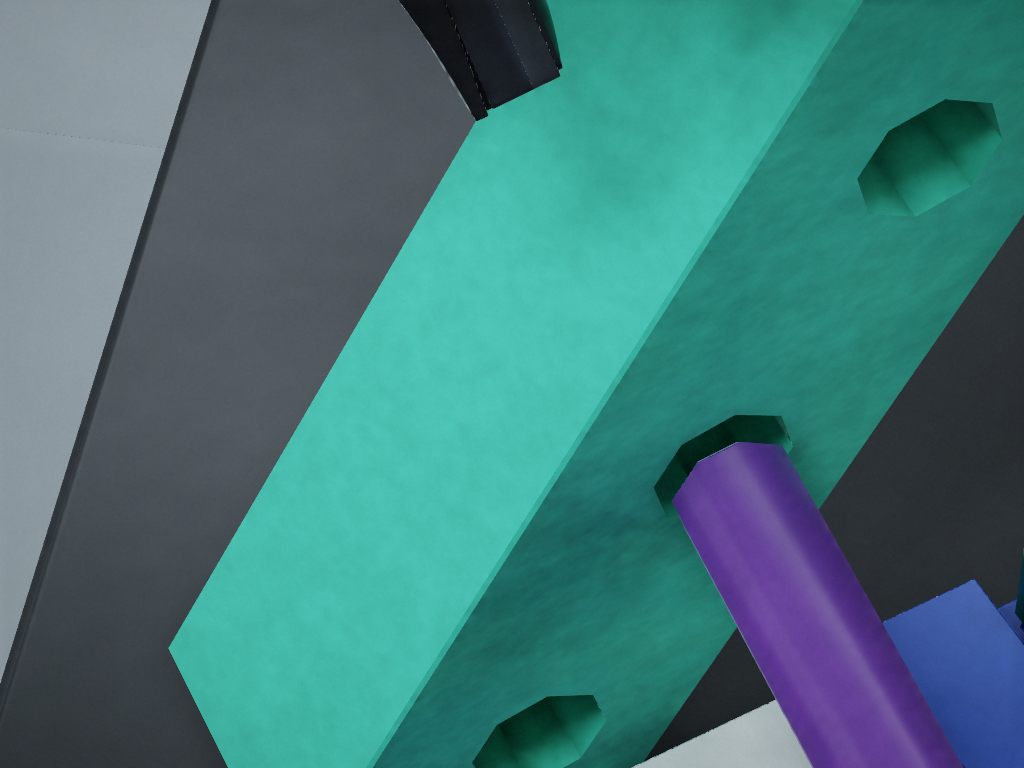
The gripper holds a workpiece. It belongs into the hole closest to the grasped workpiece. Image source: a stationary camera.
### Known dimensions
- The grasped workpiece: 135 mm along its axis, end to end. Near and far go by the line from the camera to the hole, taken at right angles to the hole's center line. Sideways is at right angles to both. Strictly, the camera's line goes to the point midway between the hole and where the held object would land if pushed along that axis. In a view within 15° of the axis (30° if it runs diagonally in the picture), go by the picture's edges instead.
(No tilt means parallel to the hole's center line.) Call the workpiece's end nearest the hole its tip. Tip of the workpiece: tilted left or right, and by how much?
Right by 3°

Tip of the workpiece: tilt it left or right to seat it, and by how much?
Left by 3°

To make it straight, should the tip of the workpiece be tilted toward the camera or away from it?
The tip should be tilted 3° toward the camera.

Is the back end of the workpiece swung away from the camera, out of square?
No
